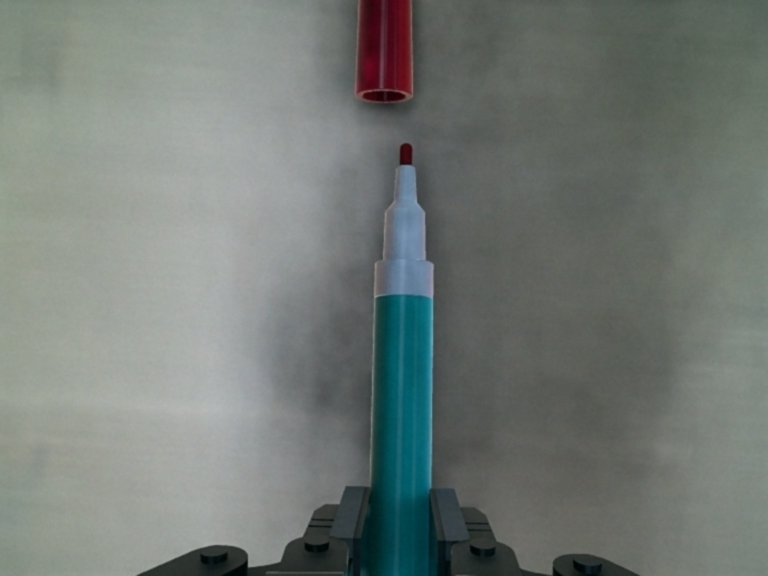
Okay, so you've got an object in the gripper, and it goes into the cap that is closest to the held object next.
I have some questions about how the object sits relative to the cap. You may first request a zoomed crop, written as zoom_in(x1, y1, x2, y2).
zoom_in(320, 30, 560, 270)
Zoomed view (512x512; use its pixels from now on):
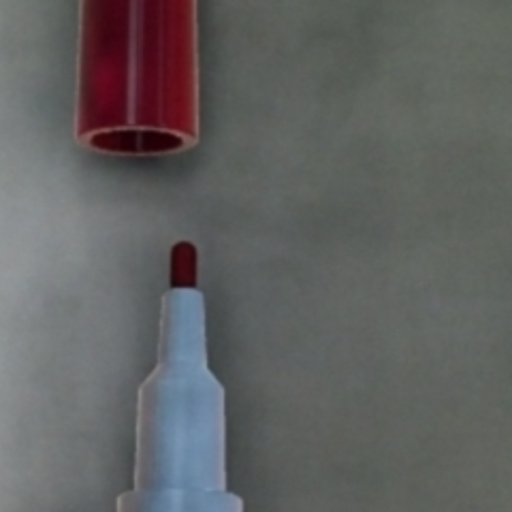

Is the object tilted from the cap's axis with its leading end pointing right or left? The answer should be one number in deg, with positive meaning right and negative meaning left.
0

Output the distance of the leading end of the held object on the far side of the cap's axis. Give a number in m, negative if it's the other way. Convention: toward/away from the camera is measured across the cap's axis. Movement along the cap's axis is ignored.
-0.006

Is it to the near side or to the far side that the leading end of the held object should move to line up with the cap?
far side

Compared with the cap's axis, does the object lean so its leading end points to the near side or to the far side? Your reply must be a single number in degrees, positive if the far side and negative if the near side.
12

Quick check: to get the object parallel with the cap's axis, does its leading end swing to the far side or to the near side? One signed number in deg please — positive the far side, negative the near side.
-12

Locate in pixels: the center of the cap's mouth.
[136, 141]

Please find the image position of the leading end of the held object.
[184, 242]

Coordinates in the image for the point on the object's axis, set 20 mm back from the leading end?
[181, 390]

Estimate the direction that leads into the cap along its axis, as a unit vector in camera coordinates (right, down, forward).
[0.01, -1.00, -0.07]

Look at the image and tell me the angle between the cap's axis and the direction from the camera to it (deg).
76

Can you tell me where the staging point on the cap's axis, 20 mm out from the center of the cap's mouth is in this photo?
[134, 290]

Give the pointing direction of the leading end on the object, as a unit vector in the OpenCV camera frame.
[0.02, -0.99, 0.14]

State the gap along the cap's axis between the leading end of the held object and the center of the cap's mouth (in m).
0.014

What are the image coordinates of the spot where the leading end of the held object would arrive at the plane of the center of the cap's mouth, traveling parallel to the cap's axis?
[185, 130]

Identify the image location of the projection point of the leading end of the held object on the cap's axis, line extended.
[135, 249]

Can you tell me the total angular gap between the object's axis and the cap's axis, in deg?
12
